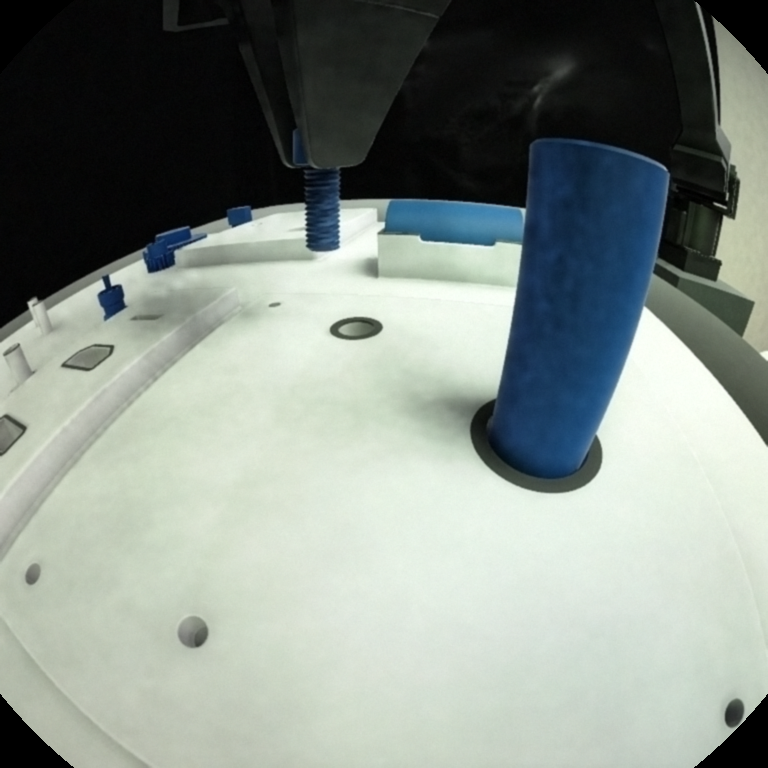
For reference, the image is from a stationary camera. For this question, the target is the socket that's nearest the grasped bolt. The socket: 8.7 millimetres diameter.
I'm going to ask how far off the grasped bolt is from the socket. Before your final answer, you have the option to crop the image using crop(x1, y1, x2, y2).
crop(210, 170, 440, 400)
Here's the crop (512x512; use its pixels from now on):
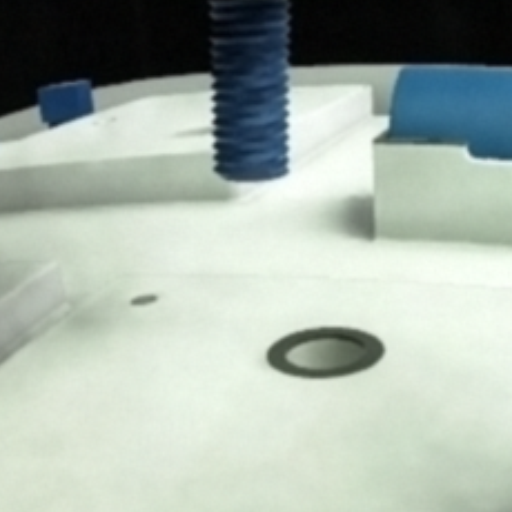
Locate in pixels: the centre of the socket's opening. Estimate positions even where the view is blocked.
(325, 350)
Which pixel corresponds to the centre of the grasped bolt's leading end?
(251, 172)
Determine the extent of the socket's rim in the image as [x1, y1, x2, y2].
[284, 334, 366, 369]
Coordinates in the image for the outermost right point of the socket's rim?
(366, 347)
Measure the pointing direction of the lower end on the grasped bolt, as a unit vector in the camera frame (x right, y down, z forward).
[-0.05, 0.78, 0.63]
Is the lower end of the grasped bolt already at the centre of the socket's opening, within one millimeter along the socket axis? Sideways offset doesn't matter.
no
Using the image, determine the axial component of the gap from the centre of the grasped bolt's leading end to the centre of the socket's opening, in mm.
18.6
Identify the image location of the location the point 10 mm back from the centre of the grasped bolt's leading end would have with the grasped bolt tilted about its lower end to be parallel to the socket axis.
(244, 81)
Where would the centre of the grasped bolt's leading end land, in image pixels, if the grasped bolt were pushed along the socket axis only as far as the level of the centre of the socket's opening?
(265, 329)
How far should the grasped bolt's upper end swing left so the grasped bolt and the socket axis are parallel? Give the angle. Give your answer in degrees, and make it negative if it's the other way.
3
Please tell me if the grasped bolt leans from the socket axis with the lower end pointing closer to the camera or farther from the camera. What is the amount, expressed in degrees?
5° farther
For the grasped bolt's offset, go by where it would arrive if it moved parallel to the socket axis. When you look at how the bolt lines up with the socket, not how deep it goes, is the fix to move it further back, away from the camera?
No
